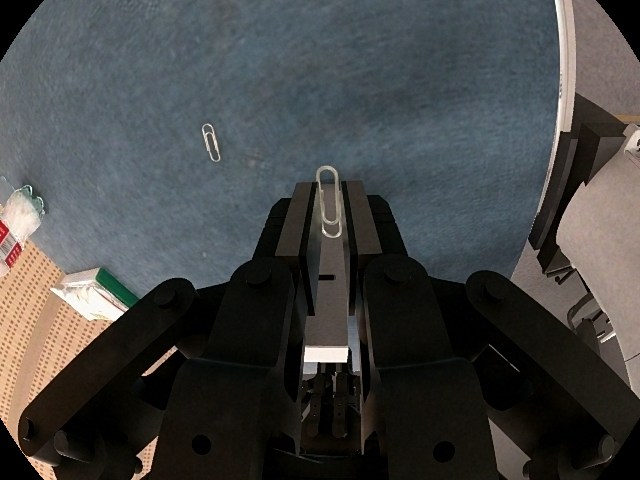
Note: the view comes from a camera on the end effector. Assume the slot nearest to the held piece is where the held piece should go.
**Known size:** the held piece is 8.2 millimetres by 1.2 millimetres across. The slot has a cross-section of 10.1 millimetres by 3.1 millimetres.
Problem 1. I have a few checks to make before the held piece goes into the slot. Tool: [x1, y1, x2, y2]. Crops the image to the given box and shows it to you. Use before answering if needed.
[260, 120, 450, 310]
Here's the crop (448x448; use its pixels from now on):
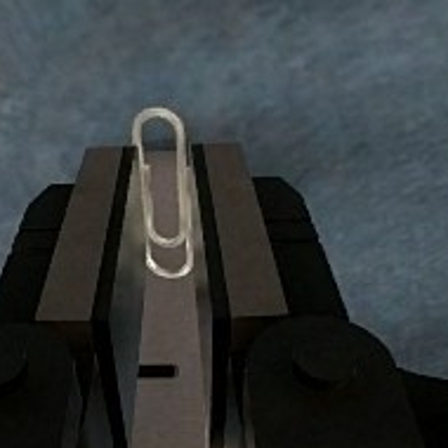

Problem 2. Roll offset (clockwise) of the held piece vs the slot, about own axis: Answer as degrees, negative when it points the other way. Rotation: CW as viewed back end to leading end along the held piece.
+10

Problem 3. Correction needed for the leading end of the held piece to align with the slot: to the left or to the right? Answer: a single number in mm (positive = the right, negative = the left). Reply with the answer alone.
-5

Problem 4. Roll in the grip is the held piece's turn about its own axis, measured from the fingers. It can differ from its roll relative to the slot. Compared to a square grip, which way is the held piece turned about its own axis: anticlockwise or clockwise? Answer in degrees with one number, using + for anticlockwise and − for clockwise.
-11

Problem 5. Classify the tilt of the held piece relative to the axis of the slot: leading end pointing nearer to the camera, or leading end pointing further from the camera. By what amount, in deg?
nearer, 8 deg

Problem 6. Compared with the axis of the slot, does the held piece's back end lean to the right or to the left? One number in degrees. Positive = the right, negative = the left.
0
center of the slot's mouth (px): [149, 371]
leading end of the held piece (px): [169, 276]
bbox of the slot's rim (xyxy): [123, 364, 175, 377]
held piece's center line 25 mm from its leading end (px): [161, 132]
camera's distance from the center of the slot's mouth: 11.8 cm
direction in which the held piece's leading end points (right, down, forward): [0.07, 0.78, 0.63]
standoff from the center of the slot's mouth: 29 mm
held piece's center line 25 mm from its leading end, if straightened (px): [163, 144]
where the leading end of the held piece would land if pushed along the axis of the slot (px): [173, 378]
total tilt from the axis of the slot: 8 deg
